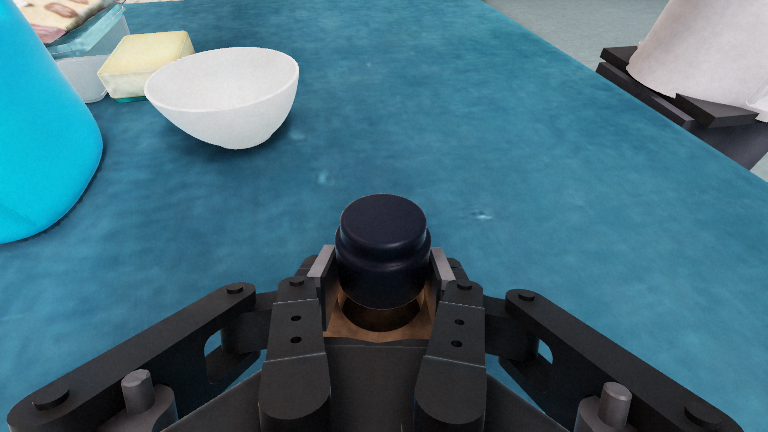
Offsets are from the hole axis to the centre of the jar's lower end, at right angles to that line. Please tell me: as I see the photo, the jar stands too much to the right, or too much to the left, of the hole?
Too much to the right
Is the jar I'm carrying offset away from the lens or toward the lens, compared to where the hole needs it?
It's offset away from the lens.
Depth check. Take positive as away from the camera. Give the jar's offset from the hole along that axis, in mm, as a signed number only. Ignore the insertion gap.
+2
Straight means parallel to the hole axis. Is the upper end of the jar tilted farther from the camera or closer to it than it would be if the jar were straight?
farther
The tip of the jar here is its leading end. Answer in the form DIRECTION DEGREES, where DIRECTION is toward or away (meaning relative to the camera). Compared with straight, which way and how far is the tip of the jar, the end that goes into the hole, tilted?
toward 8
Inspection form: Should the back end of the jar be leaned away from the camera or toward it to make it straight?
The back end should be leaned 8° toward the camera.
